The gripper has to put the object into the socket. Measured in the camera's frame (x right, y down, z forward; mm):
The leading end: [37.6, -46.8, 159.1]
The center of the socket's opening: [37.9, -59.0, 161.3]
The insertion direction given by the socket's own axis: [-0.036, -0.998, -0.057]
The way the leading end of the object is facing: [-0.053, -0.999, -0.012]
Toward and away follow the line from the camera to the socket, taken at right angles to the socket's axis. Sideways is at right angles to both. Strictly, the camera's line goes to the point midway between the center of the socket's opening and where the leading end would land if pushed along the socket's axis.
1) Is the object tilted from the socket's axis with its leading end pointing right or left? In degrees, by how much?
1.5° left

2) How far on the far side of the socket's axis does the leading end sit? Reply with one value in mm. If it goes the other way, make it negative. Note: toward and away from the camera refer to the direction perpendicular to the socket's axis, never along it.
-3

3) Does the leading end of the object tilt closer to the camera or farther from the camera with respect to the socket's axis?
Farther

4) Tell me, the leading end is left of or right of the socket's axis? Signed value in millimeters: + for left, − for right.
0
